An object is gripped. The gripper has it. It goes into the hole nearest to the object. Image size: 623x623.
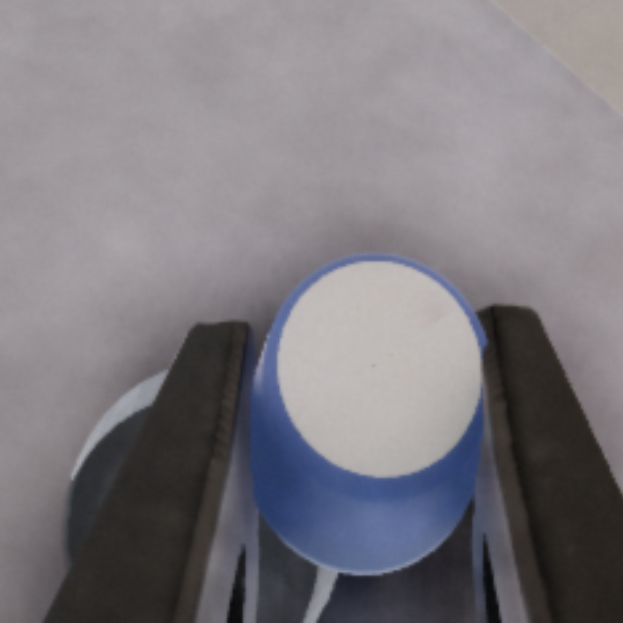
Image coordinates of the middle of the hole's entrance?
[208, 512]
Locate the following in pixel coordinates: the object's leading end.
[361, 434]
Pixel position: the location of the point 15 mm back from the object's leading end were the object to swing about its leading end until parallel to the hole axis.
[414, 370]
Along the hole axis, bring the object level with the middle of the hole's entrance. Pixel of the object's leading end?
[334, 467]
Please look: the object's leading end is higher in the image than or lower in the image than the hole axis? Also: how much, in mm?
higher, 4.1 mm
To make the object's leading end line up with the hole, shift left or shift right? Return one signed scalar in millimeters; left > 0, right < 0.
10.7
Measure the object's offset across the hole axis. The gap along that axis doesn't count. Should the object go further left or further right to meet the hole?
left
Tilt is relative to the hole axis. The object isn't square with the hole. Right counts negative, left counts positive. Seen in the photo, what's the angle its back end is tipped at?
10.0°
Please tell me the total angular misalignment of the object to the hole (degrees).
10.0°
